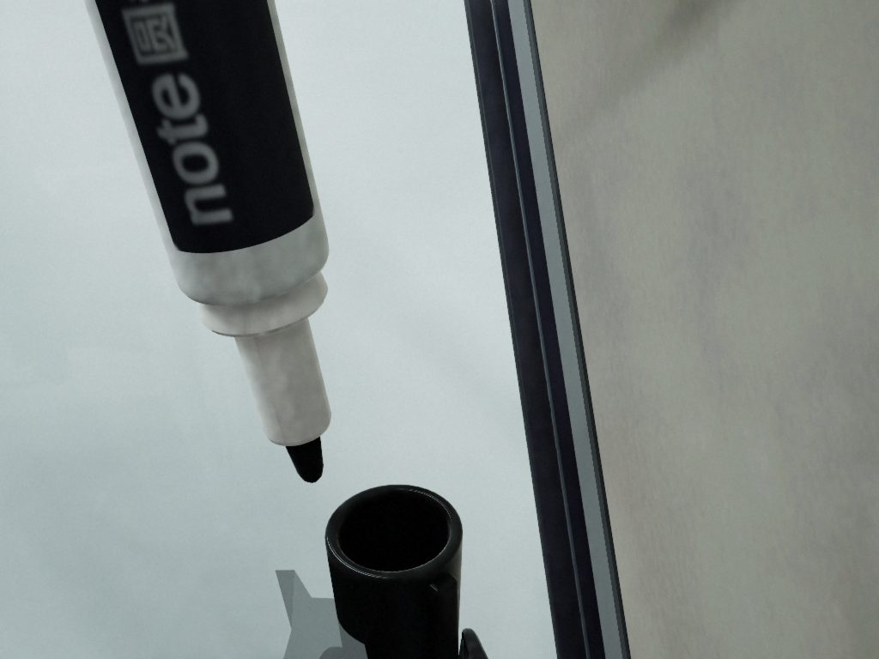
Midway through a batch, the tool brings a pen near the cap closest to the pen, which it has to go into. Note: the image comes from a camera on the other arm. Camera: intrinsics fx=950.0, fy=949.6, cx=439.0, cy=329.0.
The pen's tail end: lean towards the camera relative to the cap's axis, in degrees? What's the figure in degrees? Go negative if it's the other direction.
-2
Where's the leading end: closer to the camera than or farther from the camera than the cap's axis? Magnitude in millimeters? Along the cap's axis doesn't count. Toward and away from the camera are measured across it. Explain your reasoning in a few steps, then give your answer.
Leading end at (313, 480), cap at (393, 527)
Gap along the axis ≈ 0.1 mm
Pushed straight in, it lands at (313, 481)
Its miss has a component of 54.3 px farther from the camera
Scale that way ≈ 6.24 px/mm
Offset = 54.3 / 6.24 = 8.7 mm
So: Farther, 8.7 mm
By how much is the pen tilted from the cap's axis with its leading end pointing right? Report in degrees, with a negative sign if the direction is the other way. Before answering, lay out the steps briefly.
Leading end at (313, 480)
50 mm back along its center line: (187, 21)
If it were straight, that would be at (265, 16)
The difference has a component of 79.7 px left
At about 12.13 px/mm, that's 79.7 / 12.13 = 6.6 mm
Its tail end leans asin(6.6 / 50) = 8° that way, so its leading end points right
So: 8
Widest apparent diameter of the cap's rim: 113 px
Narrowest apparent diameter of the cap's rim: 78 px
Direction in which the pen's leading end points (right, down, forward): [0.15, 0.85, 0.50]
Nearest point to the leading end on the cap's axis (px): (393, 527)
